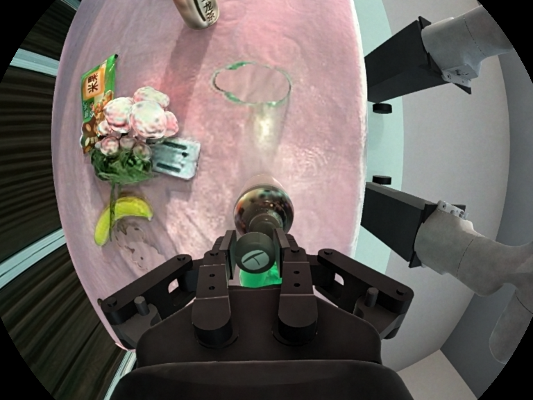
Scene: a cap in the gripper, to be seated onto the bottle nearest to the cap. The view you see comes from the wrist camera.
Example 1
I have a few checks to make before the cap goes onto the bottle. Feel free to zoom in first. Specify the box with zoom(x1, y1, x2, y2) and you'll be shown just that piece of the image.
zoom(200, 200, 300, 300)
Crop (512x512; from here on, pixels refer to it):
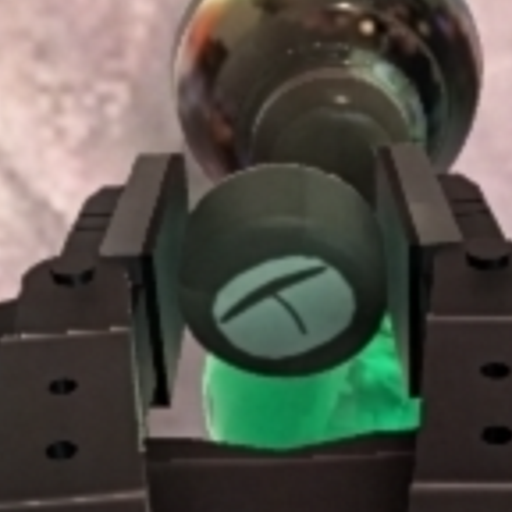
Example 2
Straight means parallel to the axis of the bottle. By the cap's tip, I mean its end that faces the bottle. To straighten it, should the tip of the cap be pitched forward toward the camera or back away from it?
The tip should be pitched back away from the camera.
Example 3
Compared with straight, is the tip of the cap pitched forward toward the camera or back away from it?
The tip is pitched forward toward the camera.
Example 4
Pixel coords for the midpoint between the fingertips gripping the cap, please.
(283, 226)
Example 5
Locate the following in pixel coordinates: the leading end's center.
(283, 242)
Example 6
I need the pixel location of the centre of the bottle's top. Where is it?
(333, 168)
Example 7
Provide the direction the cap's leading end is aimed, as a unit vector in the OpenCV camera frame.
[-0.06, -0.38, 0.92]
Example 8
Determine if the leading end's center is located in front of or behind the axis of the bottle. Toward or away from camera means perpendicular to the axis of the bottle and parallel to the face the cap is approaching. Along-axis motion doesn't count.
behind
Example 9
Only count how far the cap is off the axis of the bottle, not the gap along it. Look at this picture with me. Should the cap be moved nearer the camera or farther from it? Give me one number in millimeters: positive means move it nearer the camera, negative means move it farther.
+6 mm
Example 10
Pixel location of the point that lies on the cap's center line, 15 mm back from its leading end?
(285, 307)
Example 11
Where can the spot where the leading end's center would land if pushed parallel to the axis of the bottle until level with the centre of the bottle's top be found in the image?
(283, 206)
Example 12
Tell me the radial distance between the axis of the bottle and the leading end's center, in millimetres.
10 mm
